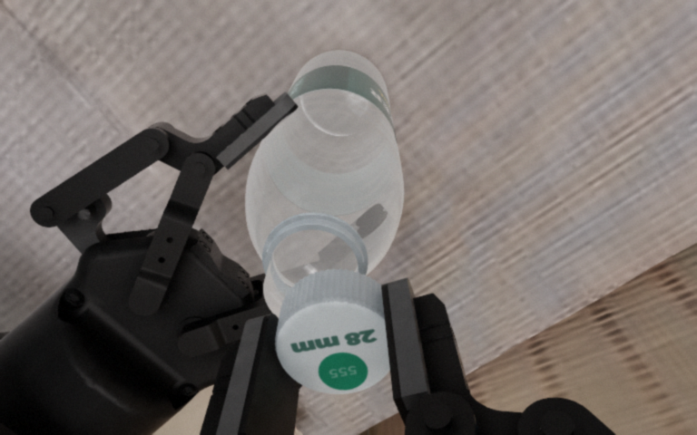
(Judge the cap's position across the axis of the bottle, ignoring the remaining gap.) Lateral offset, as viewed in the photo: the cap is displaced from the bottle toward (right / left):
Right

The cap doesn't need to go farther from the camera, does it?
No, it doesn't.

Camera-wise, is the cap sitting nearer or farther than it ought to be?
farther

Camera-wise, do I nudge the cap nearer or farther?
nearer
